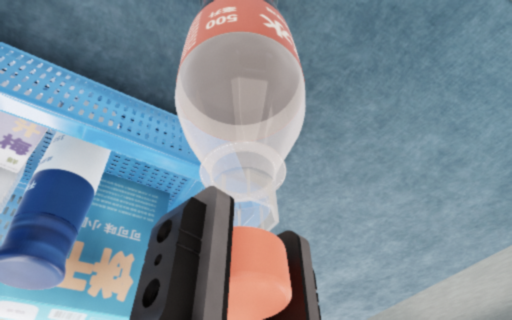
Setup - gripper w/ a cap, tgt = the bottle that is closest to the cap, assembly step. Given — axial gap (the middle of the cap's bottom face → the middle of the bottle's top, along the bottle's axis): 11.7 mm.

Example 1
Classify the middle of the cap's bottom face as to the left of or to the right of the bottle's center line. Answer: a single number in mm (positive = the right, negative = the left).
-2.1
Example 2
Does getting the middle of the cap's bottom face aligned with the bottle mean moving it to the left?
No
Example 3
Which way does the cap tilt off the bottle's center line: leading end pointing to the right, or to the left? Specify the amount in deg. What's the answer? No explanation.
Left, 1°
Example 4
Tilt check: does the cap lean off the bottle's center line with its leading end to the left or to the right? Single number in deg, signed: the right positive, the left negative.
-1
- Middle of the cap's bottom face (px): (238, 251)
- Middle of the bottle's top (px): (244, 220)
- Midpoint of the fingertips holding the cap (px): (242, 241)
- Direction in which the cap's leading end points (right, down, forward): [-0.07, -0.69, 0.72]
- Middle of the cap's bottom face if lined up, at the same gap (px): (245, 251)
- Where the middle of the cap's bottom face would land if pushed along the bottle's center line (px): (238, 220)
